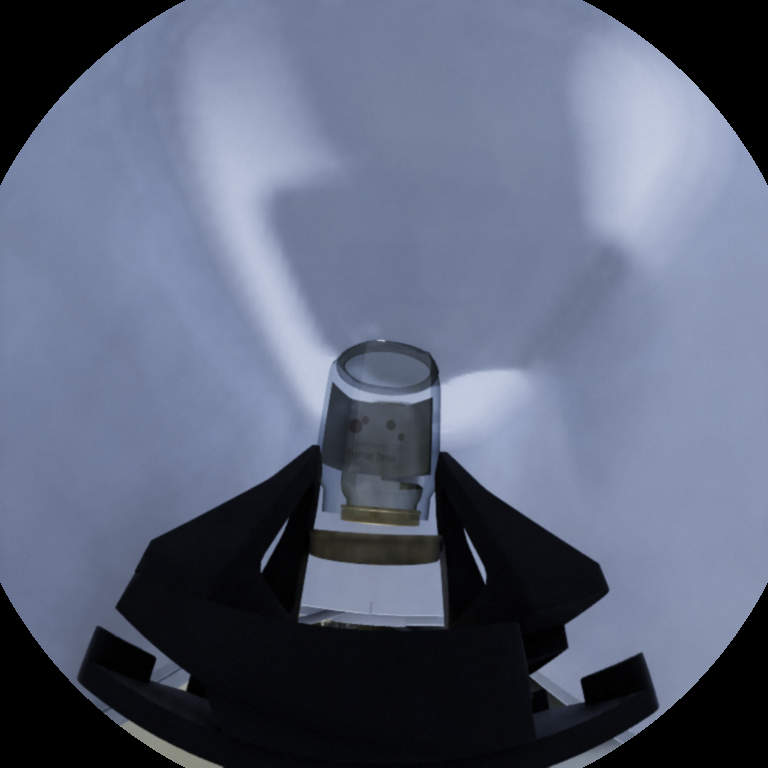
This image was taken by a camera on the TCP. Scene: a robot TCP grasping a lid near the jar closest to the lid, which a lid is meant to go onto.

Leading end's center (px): x=375, y=534
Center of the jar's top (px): x=374, y=517
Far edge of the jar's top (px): x=375, y=517
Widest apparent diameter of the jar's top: 106 px
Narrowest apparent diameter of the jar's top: 2 px
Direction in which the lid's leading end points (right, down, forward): [0.04, -0.87, 0.49]
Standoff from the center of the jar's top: 0.6 cm
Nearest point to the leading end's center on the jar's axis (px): x=373, y=533
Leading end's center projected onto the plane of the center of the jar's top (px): x=376, y=517
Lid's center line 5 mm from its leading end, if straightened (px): x=374, y=547

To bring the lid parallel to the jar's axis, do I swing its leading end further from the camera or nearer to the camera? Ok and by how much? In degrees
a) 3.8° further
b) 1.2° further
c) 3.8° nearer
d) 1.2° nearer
c

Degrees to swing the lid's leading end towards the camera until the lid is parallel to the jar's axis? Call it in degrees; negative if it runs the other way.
3.8

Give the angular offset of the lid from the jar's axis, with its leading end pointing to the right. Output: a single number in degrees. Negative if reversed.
-2.0

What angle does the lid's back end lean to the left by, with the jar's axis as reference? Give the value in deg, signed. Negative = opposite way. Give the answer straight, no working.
-2.0
